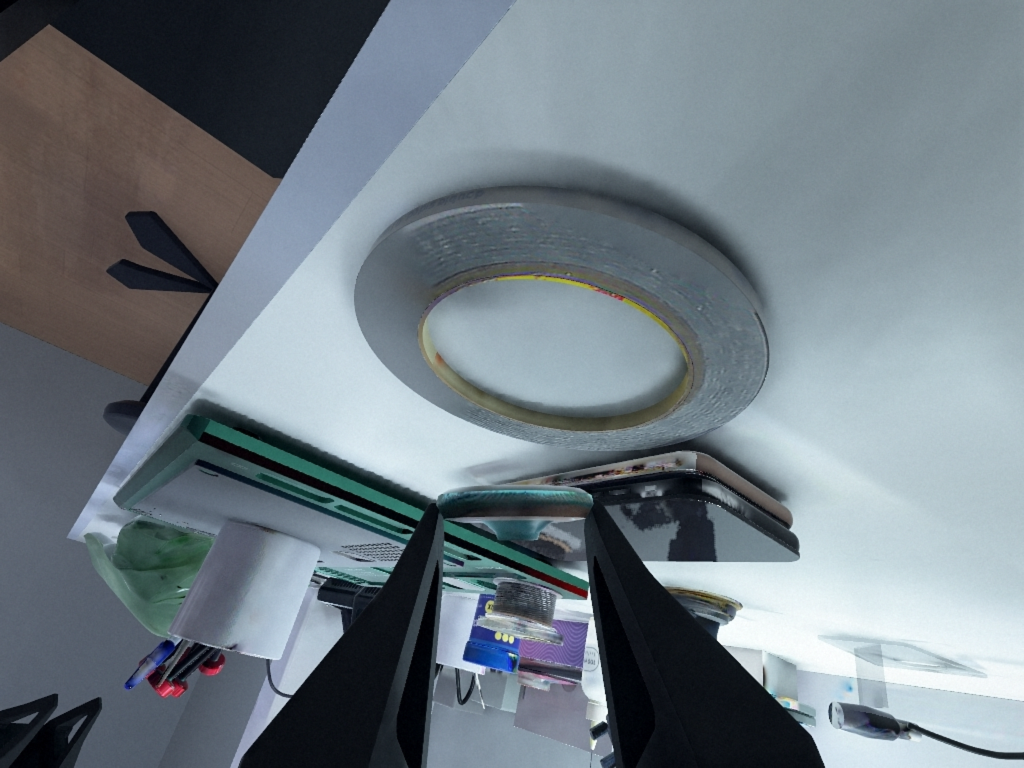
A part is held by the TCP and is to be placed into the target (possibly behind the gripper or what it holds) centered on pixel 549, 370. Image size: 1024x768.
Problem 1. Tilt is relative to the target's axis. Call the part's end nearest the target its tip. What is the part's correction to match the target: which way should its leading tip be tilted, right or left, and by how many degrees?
Right, 13.1 degrees
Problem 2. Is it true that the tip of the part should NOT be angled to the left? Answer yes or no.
yes
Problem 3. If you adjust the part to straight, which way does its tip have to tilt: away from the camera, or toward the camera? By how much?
Away from the camera, 13.2 degrees
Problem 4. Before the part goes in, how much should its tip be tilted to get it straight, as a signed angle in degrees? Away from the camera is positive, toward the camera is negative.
+13.2°
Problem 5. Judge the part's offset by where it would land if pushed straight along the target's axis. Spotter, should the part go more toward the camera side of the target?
Yes
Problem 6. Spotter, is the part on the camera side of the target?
No
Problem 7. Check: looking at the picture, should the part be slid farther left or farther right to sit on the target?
Farther right
